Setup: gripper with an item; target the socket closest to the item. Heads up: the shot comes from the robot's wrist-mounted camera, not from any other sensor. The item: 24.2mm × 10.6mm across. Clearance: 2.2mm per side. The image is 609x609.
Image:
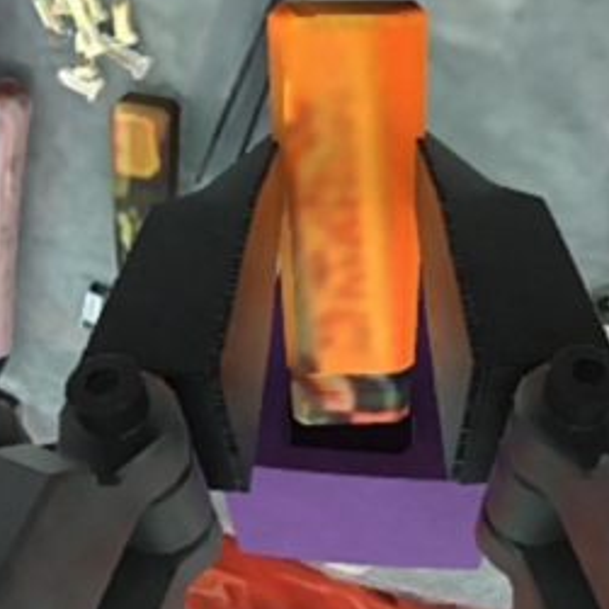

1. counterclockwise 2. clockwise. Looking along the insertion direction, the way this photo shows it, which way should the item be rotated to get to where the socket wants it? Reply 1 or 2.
2

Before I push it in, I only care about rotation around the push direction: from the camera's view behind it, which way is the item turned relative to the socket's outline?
Counterclockwise

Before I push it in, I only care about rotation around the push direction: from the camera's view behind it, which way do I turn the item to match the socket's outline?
Clockwise

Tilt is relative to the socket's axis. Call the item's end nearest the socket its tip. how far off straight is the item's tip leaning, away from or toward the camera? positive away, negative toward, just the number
-6°
